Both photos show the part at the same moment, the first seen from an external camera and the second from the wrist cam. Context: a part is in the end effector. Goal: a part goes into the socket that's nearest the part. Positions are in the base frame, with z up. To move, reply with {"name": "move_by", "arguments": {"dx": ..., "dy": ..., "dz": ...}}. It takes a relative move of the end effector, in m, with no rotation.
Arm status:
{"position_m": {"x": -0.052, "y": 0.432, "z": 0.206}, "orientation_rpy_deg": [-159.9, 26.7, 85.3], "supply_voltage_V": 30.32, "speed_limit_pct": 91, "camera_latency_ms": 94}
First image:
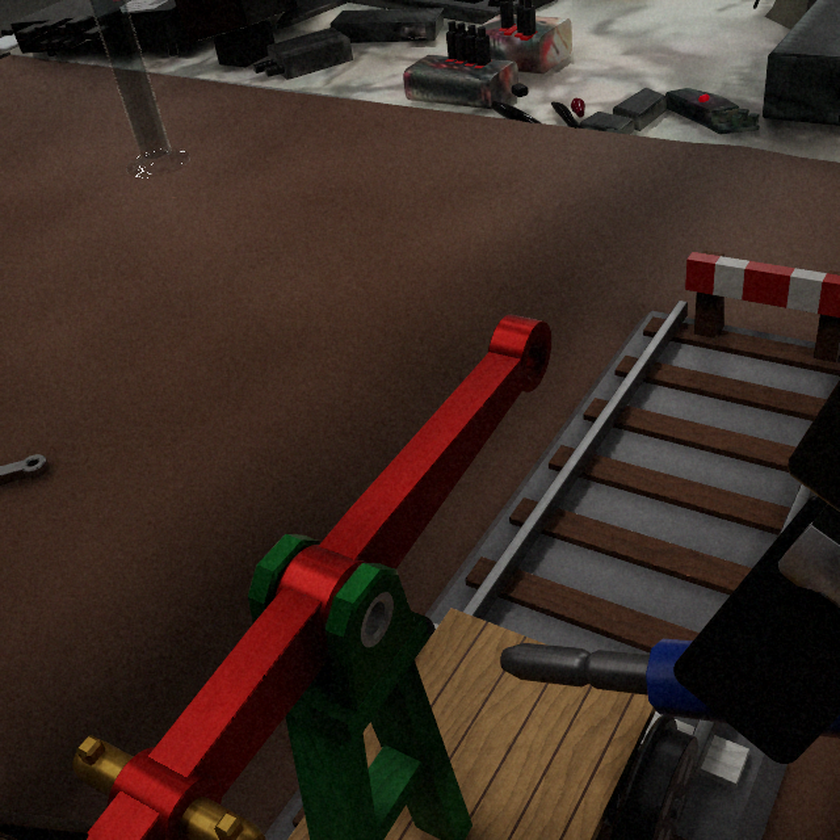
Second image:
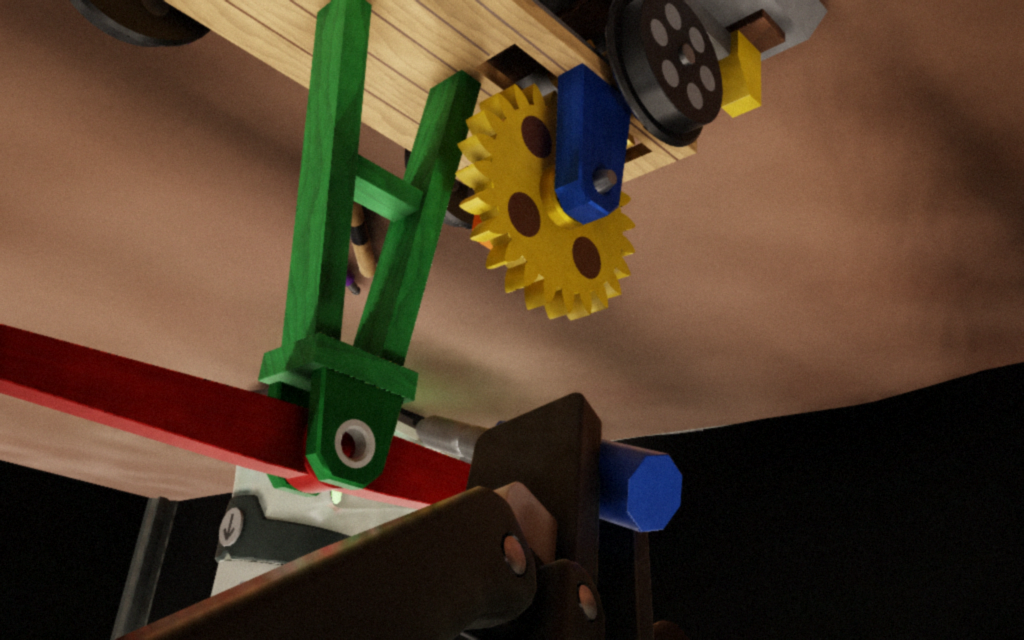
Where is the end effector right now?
{"x": -0.052, "y": 0.432, "z": 0.206}
